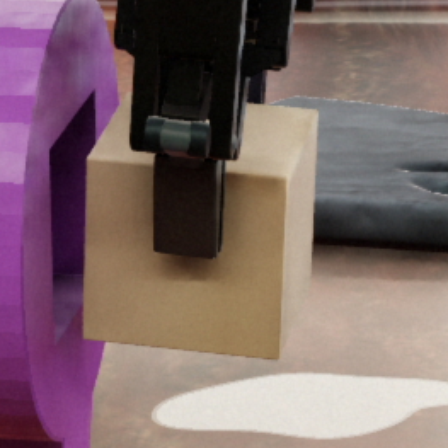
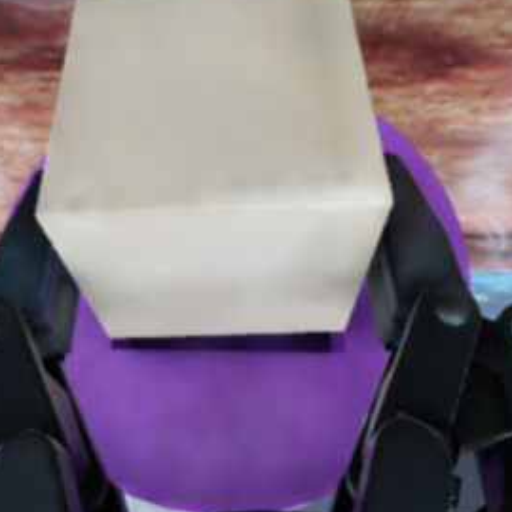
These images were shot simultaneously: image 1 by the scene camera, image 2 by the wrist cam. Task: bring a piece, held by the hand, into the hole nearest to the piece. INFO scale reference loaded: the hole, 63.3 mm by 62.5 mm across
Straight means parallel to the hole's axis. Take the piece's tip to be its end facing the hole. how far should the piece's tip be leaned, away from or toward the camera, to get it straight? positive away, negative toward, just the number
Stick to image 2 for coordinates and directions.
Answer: +3.2°

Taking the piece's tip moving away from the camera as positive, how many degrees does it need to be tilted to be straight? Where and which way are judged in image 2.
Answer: 3.2°

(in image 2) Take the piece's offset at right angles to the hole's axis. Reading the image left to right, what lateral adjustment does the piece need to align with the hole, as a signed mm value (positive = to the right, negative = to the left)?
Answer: +1.3 mm

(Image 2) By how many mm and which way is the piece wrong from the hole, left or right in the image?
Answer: 1.3 mm left

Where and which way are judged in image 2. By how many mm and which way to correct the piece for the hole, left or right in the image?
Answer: 1.3 mm right

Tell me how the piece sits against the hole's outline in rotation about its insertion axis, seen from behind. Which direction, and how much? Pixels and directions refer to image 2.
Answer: Counterclockwise, 2.6 degrees

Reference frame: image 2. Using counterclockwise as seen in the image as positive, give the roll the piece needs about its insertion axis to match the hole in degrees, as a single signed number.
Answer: -2.6

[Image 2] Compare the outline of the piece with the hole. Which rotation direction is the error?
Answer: Counterclockwise
